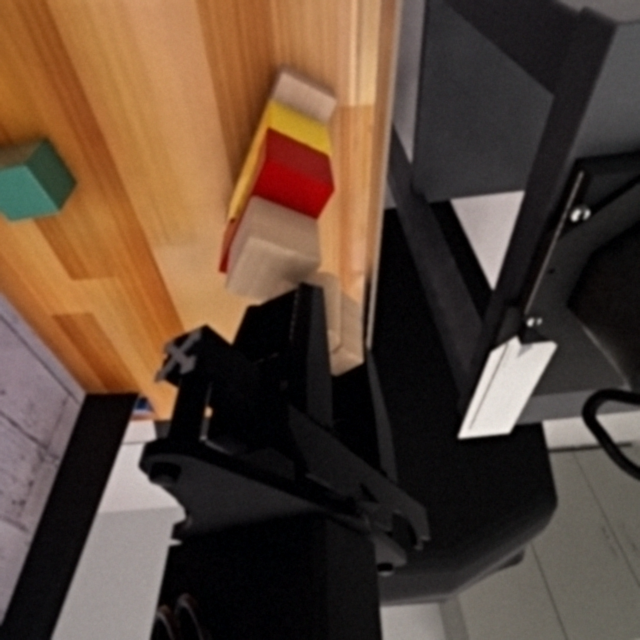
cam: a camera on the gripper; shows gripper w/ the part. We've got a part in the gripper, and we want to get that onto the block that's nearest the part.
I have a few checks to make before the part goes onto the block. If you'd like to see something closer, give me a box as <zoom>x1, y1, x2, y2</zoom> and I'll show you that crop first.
<zoom>210, 130, 500, 420</zoom>
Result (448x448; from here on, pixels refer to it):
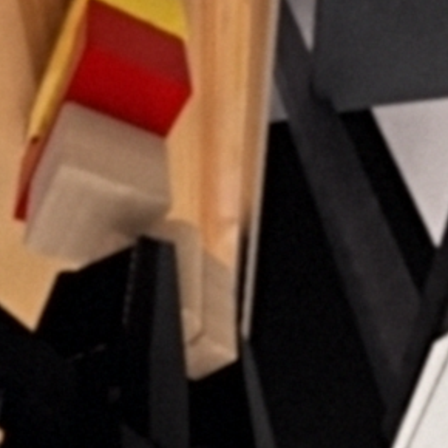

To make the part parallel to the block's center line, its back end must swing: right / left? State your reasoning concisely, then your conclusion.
Leading end at (161, 261)
10 mm back along its center line: (160, 293)
If it were straight, that would be at (164, 292)
The difference has a component of 4.6 px left
At about 4.37 px/mm, that's 4.6 / 4.37 = 1.1 mm
Its back end leans asin(1.1 / 10) = 6° that way, so its leading end points right
Answer: right

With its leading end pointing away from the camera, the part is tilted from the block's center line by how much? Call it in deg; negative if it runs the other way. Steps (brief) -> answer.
If it were straight, the part would be seen about 45° from end-on
It's seen about 48° from end-on
Its back end leans 48 - 45 = 3° away from the camera, so its leading end points toward the camera
Answer: -3

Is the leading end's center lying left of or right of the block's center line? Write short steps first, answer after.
Leading end at (161, 261), block at (96, 229)
Gap along the axis ≈ 10.5 mm
Pushed straight on, it lands at (159, 231)
Its miss has a component of 62.3 px right
Scale that way ≈ 4.04 px/mm
Offset = 62.3 / 4.04 = 15.4 mm
Answer: right

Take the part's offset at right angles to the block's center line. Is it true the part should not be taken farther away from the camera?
Yes
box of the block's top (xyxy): [21, 166, 175, 282]
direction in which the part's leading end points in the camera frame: [0.04, -0.77, 0.64]
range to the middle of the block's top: 16.0 cm
